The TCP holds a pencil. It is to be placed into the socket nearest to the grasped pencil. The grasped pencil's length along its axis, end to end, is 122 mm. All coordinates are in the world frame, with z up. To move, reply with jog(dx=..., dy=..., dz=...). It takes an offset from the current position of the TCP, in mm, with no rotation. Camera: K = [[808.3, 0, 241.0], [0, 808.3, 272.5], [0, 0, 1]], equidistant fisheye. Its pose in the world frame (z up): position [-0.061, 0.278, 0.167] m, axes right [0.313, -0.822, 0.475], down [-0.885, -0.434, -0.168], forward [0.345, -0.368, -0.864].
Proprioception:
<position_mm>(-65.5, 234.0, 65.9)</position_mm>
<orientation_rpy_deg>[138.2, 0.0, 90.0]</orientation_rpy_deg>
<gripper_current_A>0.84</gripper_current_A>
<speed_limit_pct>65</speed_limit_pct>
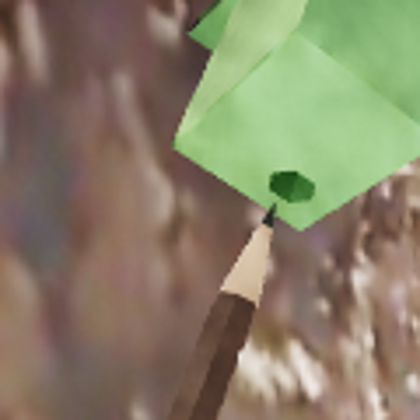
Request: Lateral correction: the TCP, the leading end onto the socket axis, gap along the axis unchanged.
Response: jog(dx=-0.4, dy=-2.4, dz=-1.1)
